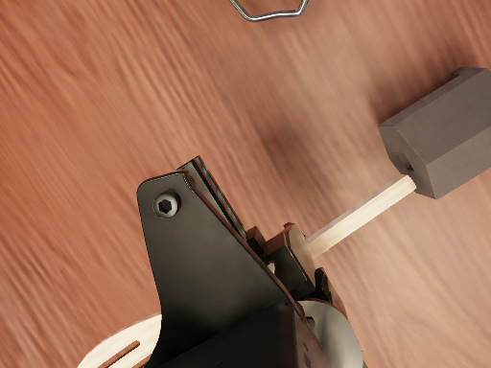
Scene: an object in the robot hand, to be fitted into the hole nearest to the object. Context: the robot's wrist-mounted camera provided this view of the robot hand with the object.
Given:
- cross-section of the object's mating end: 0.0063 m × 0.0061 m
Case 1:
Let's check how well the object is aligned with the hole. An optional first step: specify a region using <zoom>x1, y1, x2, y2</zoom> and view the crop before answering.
<zoom>300, 110, 450, 260</zoom>
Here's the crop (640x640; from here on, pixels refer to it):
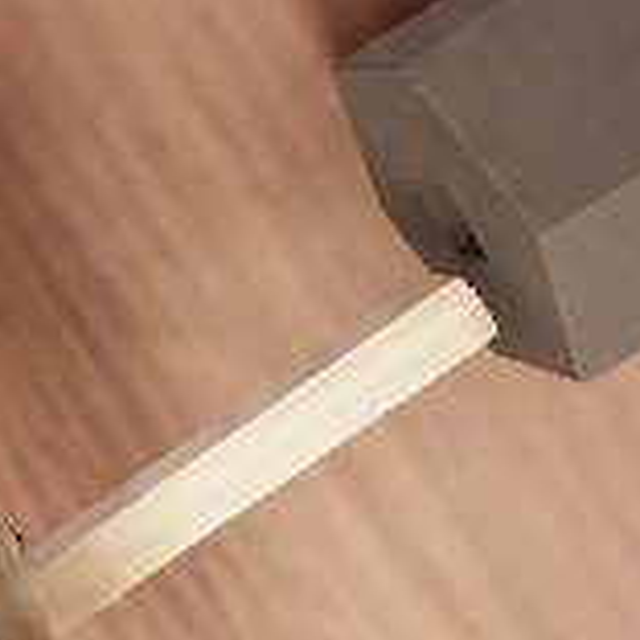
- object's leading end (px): [467, 300]
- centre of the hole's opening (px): [450, 220]
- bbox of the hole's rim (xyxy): [412, 180, 489, 262]
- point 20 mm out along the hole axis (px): [253, 340]
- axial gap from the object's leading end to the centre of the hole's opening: 2.8 mm
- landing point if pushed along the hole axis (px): [495, 283]
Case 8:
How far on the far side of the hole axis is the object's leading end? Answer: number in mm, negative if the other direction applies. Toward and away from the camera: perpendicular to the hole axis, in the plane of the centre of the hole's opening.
-0.5
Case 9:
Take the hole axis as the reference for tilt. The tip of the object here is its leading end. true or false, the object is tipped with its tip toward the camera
false
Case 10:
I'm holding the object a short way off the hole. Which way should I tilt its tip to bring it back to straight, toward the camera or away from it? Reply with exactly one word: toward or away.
toward
